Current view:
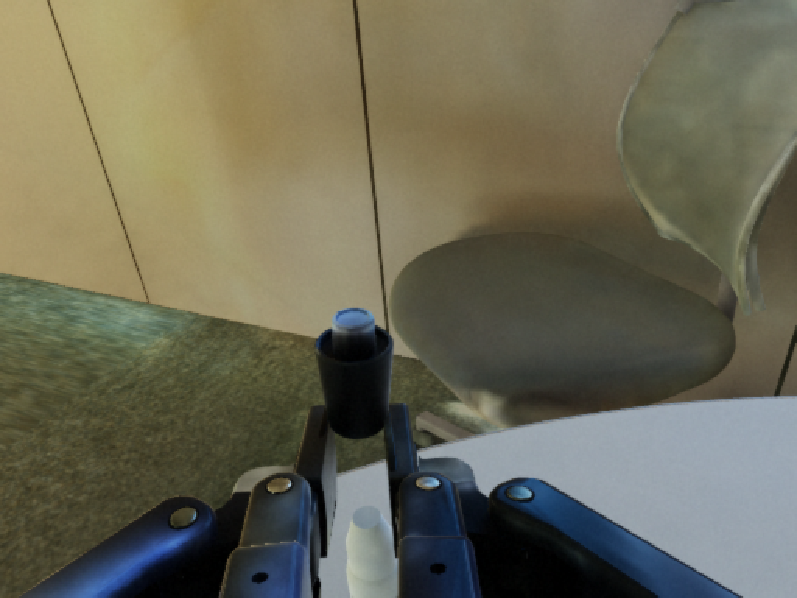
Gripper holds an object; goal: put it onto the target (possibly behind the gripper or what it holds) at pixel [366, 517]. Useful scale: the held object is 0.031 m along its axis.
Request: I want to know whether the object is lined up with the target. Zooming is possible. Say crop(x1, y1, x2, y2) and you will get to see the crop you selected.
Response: crop(170, 268, 500, 598)
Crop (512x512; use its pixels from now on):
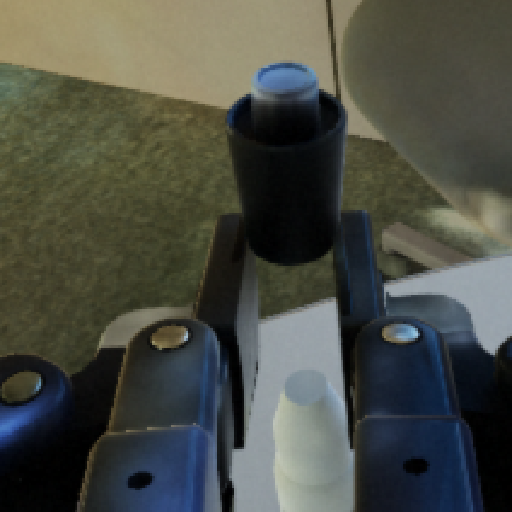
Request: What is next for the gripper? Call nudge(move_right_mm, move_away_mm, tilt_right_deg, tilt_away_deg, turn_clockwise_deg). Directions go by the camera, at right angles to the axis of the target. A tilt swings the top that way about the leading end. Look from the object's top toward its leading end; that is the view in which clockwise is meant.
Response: nudge(-1.7, -3.3, -4, -2, 0)
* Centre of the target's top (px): (305, 386)
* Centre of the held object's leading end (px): (292, 235)
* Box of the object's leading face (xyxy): [246, 207, 338, 267]
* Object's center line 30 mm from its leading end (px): (284, 79)
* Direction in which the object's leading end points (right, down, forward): [0.01, 0.88, 0.47]
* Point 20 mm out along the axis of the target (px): (293, 307)
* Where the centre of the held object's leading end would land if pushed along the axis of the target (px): (312, 370)
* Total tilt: 5°
